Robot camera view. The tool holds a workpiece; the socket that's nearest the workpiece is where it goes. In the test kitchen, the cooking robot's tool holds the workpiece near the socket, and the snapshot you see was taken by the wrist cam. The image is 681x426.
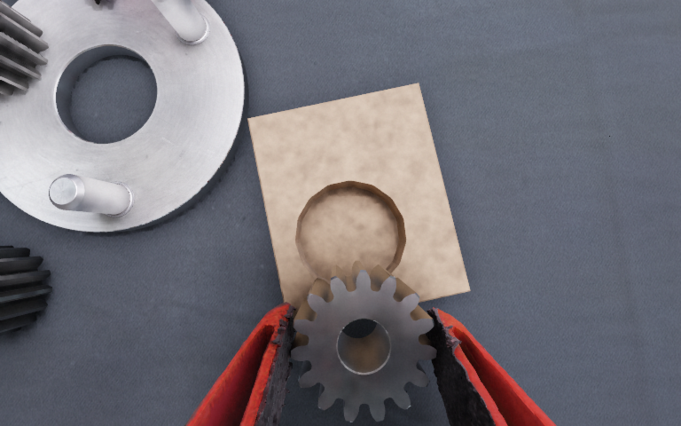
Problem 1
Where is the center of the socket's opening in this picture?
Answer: (350, 235)

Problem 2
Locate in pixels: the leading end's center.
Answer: (357, 317)

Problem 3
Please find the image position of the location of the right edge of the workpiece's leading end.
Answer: (414, 317)

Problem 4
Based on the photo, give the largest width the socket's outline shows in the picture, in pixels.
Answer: 111

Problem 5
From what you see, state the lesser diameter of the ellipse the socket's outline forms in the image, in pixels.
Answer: 109

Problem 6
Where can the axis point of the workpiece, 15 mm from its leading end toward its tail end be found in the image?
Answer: (360, 332)

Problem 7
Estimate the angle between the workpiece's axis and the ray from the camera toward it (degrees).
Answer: 18

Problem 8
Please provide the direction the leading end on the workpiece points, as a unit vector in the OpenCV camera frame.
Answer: [-0.01, 0.06, 1.00]

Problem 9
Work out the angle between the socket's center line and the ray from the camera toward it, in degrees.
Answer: 2

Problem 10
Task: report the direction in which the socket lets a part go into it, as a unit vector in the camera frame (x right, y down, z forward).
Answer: [0.00, 0.08, 1.00]

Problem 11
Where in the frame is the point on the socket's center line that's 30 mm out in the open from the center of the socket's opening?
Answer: (354, 236)

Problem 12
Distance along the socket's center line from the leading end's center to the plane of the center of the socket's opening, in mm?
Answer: Can't tell exactly when looking along the axis: roughly 0 to 5 mm. A look from the side would help.

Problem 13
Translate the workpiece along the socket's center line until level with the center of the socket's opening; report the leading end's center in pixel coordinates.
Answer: (357, 315)

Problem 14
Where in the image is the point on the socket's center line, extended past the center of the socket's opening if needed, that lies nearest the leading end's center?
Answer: (351, 235)

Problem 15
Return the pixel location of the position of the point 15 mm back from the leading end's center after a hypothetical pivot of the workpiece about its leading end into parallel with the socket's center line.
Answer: (360, 331)

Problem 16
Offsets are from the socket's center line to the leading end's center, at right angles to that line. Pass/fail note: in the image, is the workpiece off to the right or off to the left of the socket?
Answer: Off to the right

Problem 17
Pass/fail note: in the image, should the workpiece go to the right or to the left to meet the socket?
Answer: To the left

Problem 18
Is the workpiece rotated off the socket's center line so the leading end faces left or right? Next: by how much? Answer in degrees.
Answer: 0°

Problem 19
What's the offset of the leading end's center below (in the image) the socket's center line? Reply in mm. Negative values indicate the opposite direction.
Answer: 31

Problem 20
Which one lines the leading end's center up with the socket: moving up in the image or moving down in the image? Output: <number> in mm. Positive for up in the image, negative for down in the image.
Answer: 31
